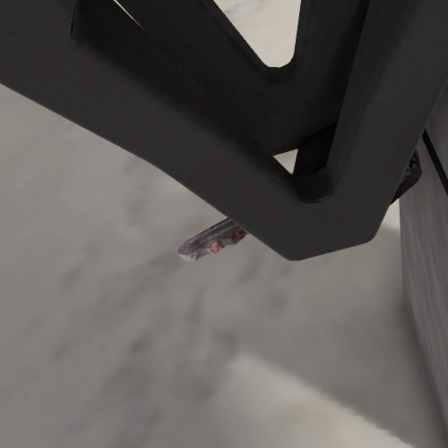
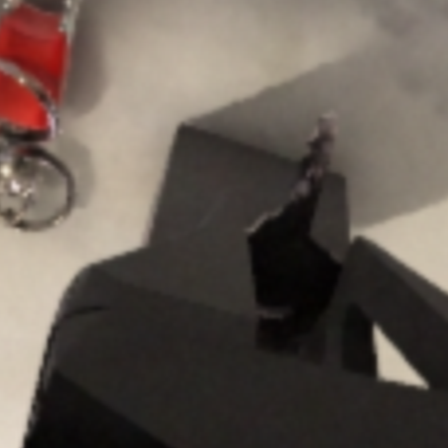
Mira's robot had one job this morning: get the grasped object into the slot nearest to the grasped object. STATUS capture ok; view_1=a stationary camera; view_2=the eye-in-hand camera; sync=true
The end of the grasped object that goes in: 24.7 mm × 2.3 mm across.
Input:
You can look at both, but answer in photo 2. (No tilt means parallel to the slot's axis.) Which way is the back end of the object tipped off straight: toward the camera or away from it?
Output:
The back end is tipped away from the camera.
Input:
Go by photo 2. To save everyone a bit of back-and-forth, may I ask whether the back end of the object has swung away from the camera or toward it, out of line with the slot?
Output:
Away
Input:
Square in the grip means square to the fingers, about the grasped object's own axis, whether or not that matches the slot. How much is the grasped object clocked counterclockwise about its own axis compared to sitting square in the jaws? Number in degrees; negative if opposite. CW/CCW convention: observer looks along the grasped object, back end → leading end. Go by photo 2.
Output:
-1
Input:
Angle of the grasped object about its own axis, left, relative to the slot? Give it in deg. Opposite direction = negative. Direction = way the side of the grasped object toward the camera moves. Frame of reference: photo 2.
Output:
1
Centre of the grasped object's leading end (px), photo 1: (410, 137)
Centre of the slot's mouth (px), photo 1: (429, 147)
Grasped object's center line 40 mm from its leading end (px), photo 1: (206, 241)
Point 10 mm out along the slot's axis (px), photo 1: (368, 159)
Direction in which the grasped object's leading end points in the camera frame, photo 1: [0.84, -0.45, -0.30]
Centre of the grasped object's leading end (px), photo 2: (258, 330)
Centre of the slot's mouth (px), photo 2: (241, 332)
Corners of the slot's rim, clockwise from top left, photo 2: (180, 308), (303, 343), (303, 355), (177, 320)
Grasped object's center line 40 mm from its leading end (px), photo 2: (323, 142)
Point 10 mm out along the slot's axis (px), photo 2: (257, 298)
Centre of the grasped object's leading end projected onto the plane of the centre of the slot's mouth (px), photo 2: (254, 337)
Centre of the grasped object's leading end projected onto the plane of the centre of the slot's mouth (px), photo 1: (425, 135)
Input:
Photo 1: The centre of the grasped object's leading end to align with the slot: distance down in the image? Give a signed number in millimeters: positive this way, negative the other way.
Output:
2.1
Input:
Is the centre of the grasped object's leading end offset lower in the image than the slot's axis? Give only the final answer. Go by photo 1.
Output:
No
